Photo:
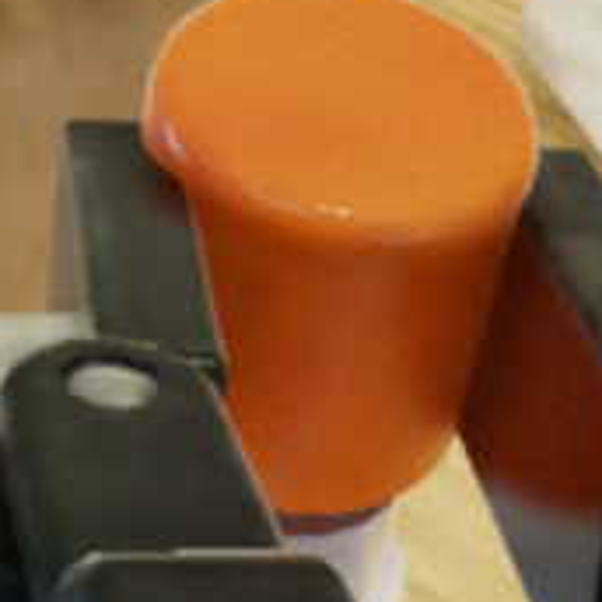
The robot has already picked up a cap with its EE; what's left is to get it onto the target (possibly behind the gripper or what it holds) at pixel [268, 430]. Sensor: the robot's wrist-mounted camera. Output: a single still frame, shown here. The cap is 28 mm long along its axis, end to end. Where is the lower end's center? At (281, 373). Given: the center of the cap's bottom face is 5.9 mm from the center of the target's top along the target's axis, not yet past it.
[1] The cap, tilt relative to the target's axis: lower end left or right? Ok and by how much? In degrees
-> 0 deg
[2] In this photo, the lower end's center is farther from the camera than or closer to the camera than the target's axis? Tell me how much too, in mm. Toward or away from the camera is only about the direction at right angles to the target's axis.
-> closer, 0.1 mm
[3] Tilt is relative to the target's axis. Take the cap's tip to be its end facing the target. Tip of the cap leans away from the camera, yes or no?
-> Yes
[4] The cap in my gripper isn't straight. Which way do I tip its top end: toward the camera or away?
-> Away from the camera.
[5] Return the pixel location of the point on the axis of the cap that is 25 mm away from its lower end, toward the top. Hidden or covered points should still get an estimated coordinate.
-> (340, 125)
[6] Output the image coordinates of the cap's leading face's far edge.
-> (310, 252)
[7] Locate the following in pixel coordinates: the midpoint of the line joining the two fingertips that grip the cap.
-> (309, 257)
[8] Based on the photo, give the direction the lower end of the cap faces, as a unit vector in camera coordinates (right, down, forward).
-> [-0.06, 0.77, 0.64]
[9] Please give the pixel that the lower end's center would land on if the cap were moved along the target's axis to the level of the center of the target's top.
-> (267, 431)
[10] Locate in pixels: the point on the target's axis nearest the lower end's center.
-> (282, 372)
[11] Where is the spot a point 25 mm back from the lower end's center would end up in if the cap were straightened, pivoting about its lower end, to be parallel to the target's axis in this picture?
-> (345, 103)
